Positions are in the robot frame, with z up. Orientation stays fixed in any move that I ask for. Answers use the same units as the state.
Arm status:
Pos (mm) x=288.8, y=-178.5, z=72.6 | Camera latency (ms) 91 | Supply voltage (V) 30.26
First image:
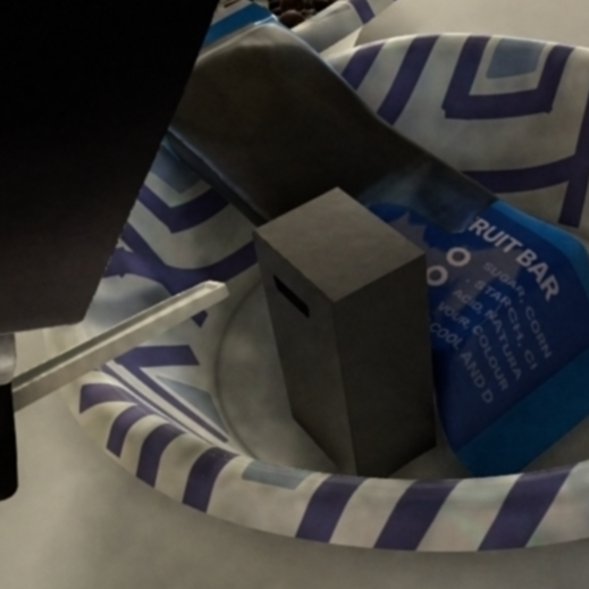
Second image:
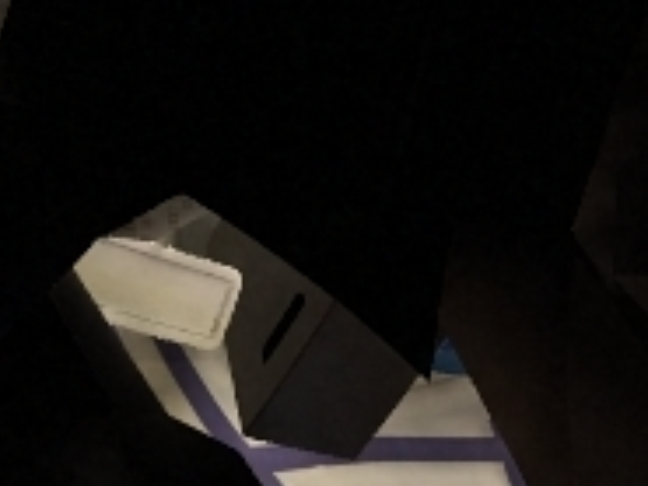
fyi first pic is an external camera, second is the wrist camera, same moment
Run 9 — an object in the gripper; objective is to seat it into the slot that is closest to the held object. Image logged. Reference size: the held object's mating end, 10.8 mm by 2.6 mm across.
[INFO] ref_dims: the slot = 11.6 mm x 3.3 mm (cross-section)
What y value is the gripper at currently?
-178.5 mm
